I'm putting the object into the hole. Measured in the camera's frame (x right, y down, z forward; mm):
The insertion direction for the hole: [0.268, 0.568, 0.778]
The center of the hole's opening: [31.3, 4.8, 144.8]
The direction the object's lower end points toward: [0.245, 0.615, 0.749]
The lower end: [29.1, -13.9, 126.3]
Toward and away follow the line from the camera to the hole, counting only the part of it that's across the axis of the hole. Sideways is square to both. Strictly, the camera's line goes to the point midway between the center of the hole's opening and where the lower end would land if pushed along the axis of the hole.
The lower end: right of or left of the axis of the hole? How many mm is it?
Right, 4.8 mm
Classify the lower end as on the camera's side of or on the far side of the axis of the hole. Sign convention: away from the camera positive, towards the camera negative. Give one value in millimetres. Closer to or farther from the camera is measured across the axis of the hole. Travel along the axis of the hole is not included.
+4.2
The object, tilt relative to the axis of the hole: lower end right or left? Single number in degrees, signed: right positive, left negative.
-1.3
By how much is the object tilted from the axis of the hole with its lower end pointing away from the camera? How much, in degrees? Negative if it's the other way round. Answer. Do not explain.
-3.1
